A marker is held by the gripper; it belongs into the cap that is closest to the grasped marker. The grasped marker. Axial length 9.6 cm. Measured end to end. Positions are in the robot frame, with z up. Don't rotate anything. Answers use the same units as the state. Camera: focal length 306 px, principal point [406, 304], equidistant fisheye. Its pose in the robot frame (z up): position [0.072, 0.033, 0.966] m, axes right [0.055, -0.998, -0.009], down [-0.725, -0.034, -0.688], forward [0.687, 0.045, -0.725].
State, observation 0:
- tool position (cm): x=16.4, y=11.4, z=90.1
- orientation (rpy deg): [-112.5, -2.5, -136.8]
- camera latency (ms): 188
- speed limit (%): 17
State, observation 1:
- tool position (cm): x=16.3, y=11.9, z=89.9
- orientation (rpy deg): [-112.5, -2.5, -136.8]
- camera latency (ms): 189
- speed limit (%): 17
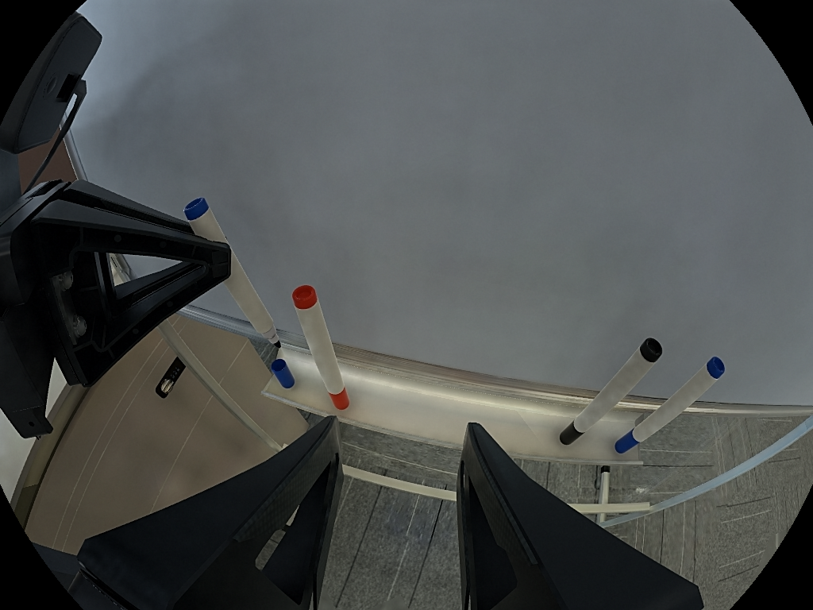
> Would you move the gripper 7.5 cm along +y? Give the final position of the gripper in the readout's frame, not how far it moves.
x=16.3, y=19.4, z=89.9
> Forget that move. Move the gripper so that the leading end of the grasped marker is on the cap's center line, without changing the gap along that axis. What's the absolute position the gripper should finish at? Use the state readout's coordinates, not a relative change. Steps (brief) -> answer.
Now at x=16.3, y=11.9, z=89.9
Move by x=0.1, y=1.0, z=0.0
x: 16.3 + 0.1 = 16.4
y: 11.9 + 1.0 = 12.9
z: 89.9 + 0.0 = 89.9
So: x=16.4, y=12.9, z=89.9
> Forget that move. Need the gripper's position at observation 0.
x=16.4, y=11.4, z=90.1
